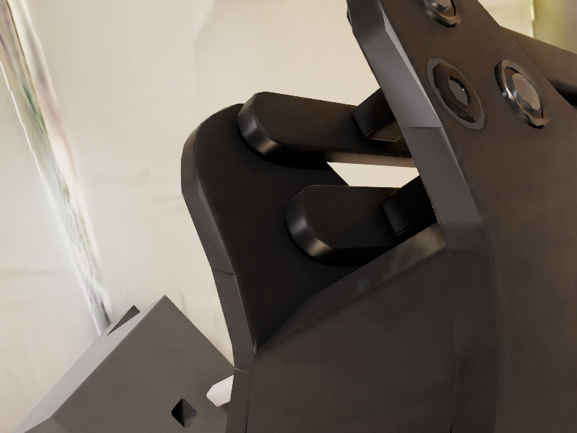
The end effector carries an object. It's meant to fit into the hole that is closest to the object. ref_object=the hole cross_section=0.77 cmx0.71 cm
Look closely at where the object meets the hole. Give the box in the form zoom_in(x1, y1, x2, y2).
zoom_in(140, 333, 240, 433)
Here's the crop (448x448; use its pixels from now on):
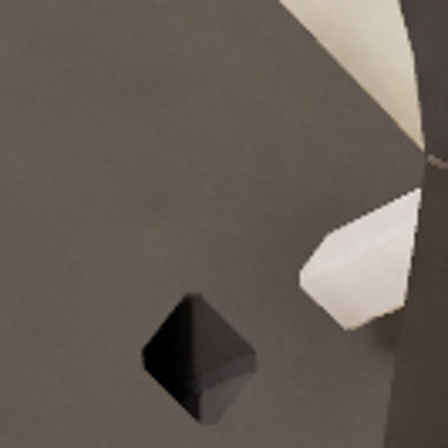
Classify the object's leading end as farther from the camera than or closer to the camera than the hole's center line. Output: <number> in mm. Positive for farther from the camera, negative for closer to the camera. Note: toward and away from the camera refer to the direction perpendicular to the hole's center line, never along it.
+2
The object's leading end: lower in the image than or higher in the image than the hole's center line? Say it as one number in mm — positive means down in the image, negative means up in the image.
-1
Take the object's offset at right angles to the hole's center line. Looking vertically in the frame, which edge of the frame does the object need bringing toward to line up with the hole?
The bottom edge
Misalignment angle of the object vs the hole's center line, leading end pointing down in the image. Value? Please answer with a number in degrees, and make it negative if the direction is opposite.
+1
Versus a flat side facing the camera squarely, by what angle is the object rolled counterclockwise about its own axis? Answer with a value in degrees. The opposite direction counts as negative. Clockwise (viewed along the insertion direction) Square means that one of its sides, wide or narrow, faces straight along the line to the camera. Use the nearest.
+24
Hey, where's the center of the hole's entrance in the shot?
(200, 359)
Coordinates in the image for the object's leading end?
(341, 281)
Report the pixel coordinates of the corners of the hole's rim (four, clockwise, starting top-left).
(191, 285), (264, 359), (209, 434), (135, 359)
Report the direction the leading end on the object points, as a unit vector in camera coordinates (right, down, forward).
[-0.56, 0.43, 0.71]
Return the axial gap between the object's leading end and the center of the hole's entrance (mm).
18 mm
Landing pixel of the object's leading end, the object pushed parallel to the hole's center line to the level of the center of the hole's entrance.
(216, 336)
